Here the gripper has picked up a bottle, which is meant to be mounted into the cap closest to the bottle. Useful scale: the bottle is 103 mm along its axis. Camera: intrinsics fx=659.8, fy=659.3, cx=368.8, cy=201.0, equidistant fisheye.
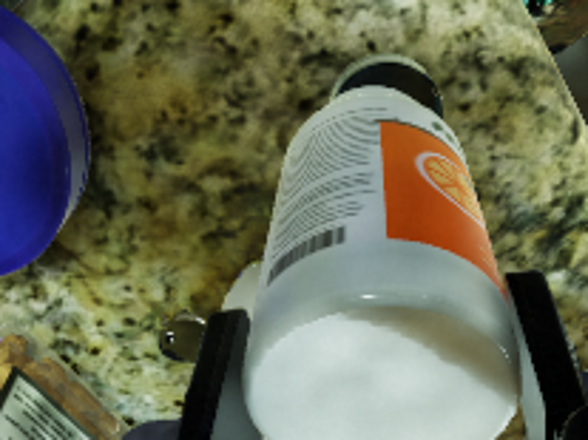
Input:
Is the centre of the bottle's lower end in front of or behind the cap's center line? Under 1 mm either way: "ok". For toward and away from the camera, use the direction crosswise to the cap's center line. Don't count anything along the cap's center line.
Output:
in front
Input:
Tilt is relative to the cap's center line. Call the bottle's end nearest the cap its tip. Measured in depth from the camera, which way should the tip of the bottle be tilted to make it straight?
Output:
Away from the camera
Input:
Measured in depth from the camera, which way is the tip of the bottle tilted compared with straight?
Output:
Toward the camera
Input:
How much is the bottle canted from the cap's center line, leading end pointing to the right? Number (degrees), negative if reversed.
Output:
+4.3
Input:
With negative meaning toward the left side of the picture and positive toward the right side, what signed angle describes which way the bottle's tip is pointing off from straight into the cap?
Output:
+4.3°
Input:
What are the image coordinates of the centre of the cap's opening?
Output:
(387, 116)
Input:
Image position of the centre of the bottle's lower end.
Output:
(373, 142)
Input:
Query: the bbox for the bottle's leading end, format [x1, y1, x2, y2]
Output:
[312, 86, 433, 195]
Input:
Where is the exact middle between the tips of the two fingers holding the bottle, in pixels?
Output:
(380, 320)
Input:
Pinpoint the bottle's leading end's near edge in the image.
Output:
(358, 87)
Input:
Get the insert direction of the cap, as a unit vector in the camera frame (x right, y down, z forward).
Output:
[-0.08, -0.46, 0.88]
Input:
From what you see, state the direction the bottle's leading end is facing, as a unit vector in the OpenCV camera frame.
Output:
[-0.01, -0.51, 0.86]
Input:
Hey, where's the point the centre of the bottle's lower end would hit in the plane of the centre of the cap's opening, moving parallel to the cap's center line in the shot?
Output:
(365, 108)
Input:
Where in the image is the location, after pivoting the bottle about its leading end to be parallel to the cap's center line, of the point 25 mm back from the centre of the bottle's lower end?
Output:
(380, 178)
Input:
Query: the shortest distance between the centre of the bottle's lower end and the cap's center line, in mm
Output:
8
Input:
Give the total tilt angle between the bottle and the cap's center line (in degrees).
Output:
4.9
